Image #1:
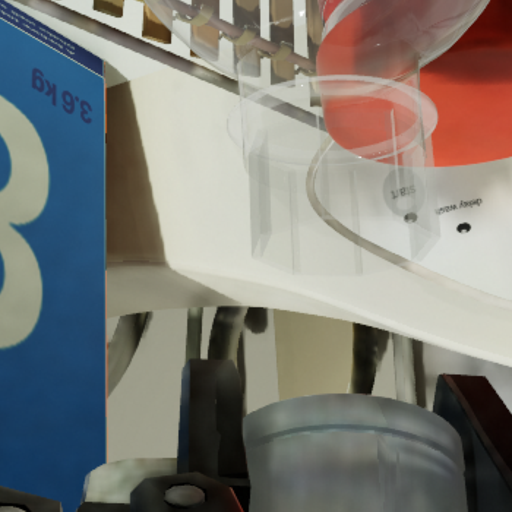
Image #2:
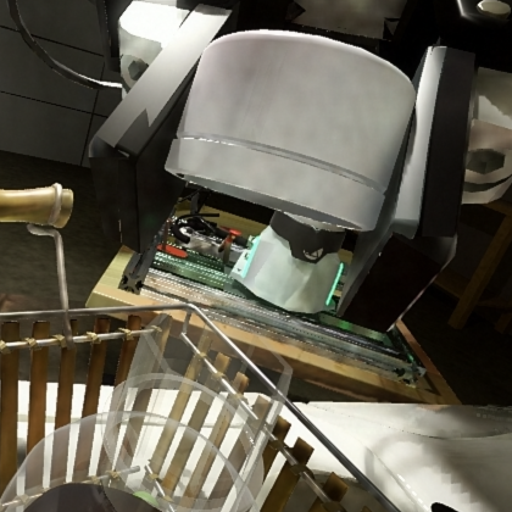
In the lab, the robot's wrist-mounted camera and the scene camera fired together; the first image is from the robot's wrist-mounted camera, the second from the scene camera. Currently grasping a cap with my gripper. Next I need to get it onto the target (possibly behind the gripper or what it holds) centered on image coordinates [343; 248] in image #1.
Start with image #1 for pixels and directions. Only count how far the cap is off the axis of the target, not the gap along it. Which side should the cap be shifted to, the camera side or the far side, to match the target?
The camera side, 2.6 mm.
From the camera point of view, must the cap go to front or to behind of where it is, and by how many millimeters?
To front, 2.6 mm
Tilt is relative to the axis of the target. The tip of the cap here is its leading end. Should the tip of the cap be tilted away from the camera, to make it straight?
No
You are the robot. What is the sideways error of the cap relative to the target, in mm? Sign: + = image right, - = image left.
-1.7 mm
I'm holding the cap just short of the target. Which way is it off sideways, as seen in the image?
Left.
